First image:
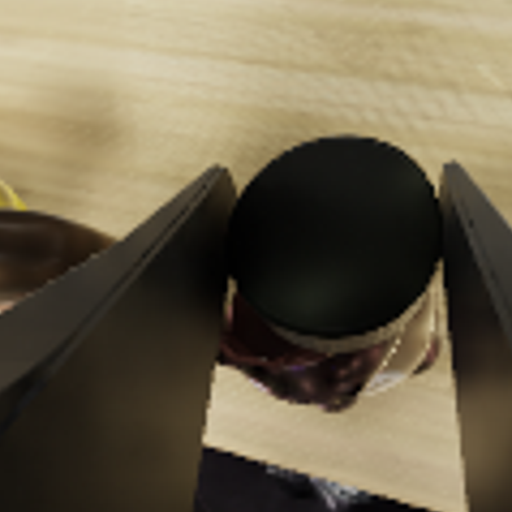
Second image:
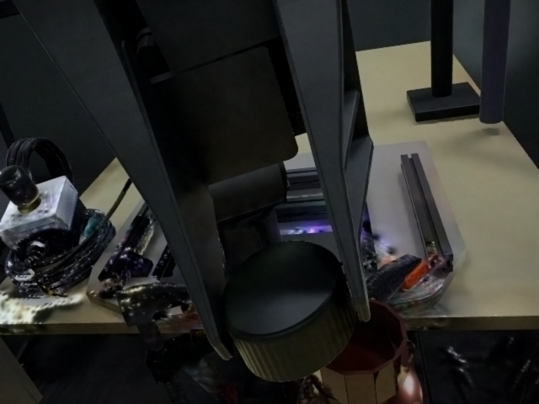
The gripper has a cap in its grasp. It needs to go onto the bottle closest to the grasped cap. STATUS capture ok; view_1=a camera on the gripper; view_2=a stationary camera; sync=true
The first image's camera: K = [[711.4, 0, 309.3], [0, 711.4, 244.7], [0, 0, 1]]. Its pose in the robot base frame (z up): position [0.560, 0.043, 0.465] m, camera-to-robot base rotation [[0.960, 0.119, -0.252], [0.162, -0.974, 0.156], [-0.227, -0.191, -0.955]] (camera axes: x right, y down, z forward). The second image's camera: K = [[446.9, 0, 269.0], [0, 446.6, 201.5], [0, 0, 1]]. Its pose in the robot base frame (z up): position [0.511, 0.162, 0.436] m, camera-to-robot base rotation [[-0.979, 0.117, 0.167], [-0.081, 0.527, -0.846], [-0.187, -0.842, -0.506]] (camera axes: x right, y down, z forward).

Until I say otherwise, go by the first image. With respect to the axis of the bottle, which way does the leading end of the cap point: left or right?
left
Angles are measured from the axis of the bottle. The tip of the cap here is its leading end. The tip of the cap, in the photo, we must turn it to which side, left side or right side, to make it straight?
right
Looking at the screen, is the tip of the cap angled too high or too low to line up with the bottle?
Too low
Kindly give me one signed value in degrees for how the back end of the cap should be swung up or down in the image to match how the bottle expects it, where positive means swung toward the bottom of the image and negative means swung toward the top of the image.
+3°
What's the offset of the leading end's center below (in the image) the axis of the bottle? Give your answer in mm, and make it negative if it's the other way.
-4.5
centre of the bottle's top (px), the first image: [266, 287]
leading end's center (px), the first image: [337, 254]
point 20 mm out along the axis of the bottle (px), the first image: [236, 273]
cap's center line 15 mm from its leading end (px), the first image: [332, 234]
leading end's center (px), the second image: [298, 328]
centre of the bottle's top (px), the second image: [355, 332]
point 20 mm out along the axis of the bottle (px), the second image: [349, 287]
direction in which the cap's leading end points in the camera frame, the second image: [0.31, 0.79, 0.54]
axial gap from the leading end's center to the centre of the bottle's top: 11.5 mm
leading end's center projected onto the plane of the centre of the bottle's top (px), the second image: [304, 353]
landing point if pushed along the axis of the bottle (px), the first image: [348, 263]
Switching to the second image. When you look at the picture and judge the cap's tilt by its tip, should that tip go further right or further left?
The tip should go further left.
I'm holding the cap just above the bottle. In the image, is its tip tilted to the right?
Yes
